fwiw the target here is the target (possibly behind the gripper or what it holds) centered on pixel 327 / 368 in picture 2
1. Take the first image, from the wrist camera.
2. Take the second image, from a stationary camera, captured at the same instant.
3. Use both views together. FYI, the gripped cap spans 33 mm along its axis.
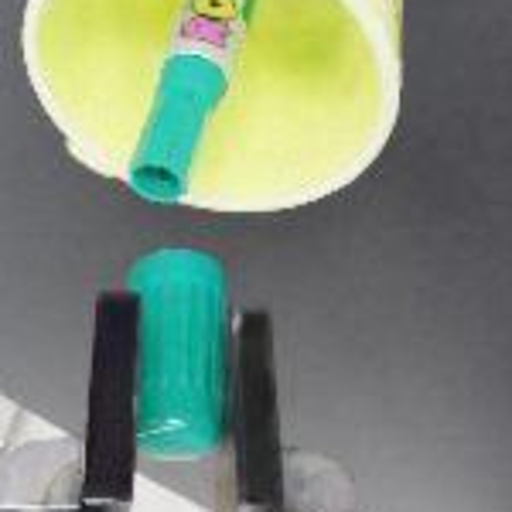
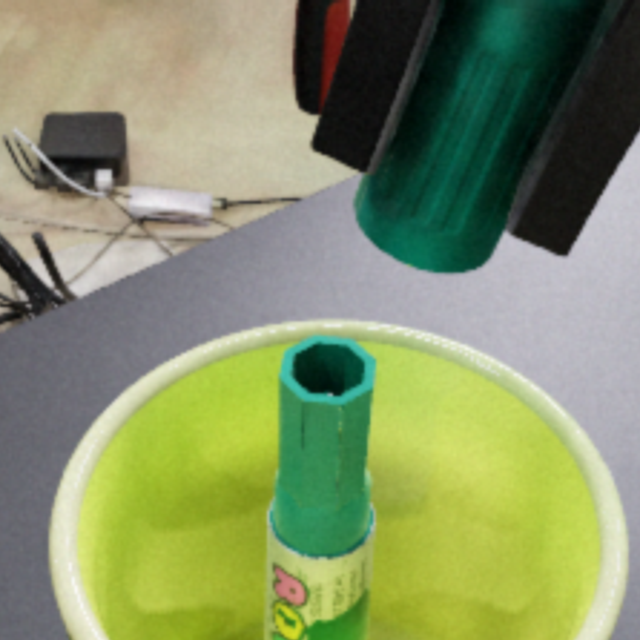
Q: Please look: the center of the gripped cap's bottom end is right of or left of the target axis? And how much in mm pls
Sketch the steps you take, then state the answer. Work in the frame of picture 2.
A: Leading end at (424, 221), target at (327, 368)
Gap along the axis ≈ 23.1 mm
Pushed straight on, it lands at (406, 367)
Its miss has a component of 78.3 px right
Scale that way ≈ 7.71 px/mm
Offset = 78.3 / 7.71 = 10.2 mm
Answer: 10.2 mm right
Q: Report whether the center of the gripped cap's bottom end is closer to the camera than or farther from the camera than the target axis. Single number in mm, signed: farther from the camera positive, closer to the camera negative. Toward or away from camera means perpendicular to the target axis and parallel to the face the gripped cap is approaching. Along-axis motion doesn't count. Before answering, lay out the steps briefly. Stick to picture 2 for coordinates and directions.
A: Picture 2: leading end at (424, 221), target at (327, 368)
Picture 1: leading end at (176, 277), target at (156, 181)
Let g be the gap along the axis, d the offset away from picture 2's camera, and s the offset to the right in picture 2
s ≈ 10.2 mm
In picture 2 it looks 17.0 mm out along the axis: 0.71 g + 0.7 d - 0.03 s = 17.0
In picture 1 it looks 15.0 mm out along the axis: 0.78 g - 0.59 d - 0.22 s = 15.0
Solving: g = 23.1 mm, d = 1.3 mm
Answer: 1.3
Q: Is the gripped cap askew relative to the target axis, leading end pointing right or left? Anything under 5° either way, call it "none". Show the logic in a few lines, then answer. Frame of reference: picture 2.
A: Leading end at (424, 221)
20 mm back along its center line: (490, 68)
If it were straight, that would be at (443, 57)
The difference has a component of 47.1 px right
At about 10.05 px/mm, that's 47.1 / 10.05 = 4.7 mm
Its tail end leans asin(4.7 / 20) = 14° that way, so its leading end points left
Answer: left
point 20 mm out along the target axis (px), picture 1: (128, 260)
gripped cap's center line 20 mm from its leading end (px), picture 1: (174, 377)
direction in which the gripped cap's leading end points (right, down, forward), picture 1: [0.04, -0.77, 0.63]
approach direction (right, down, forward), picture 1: [0.28, -0.75, 0.60]
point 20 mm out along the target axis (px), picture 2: (333, 244)
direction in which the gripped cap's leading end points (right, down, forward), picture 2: [-0.25, 0.56, 0.79]
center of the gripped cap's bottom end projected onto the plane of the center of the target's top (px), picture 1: (205, 182)
